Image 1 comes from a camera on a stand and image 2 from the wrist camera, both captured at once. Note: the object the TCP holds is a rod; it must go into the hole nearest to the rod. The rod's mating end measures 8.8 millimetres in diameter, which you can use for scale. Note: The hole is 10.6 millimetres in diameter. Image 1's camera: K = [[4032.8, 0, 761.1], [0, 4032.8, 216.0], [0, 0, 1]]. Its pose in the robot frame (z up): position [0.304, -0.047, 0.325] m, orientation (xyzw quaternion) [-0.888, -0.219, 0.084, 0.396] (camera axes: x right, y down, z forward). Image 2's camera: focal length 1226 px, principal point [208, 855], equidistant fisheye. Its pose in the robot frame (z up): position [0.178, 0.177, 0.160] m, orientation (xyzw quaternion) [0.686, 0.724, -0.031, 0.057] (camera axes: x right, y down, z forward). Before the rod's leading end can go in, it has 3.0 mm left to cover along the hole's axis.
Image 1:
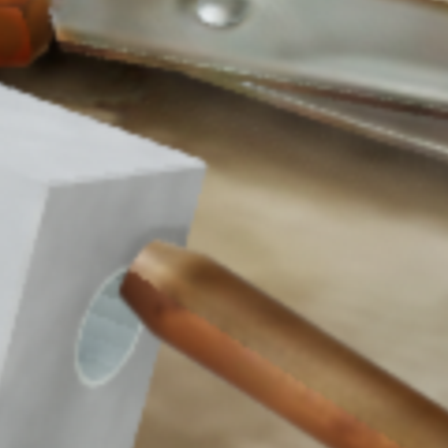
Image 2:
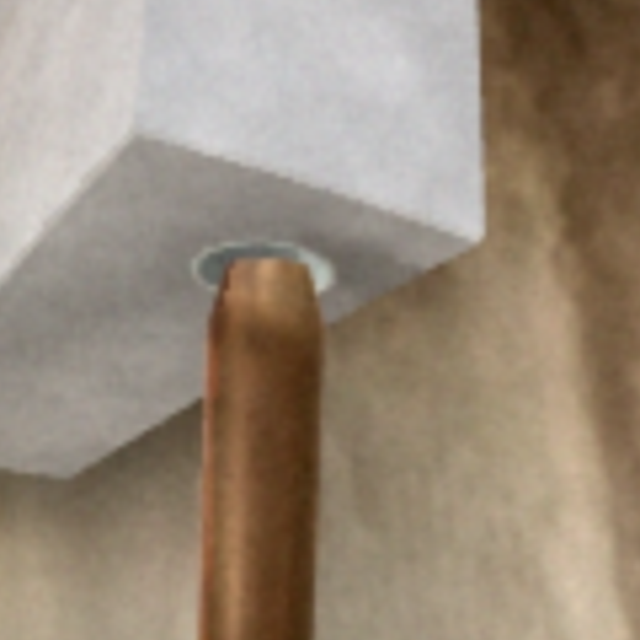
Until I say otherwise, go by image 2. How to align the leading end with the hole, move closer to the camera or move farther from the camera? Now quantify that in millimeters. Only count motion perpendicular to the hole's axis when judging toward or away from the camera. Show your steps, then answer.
Image 2: leading end at [267, 265], hole at [263, 272]
Image 1: leading end at [139, 268], hole at [111, 326]
Let g be the gap along the axis, d the offset away from image 2's camera, and s the offset to the right in image 2
s ≈ 0.3 mm
In image 2 it looks -0.5 mm out along the axis: 0.91 g + 0.42 d = -0.5
In image 1 it looks -5.8 mm across the axis (down is positive): 0.71 d - 0.7 s = -5.8
Solving: g = 3.1 mm, d = -7.9 mm
So: Farther, 7.9 mm
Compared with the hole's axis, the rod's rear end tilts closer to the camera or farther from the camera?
Farther
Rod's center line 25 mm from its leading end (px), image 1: [367, 416]
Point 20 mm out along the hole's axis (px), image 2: [252, 507]
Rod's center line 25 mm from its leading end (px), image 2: [256, 594]
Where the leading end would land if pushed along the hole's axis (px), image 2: [269, 230]
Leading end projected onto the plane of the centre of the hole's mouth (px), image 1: [111, 258]
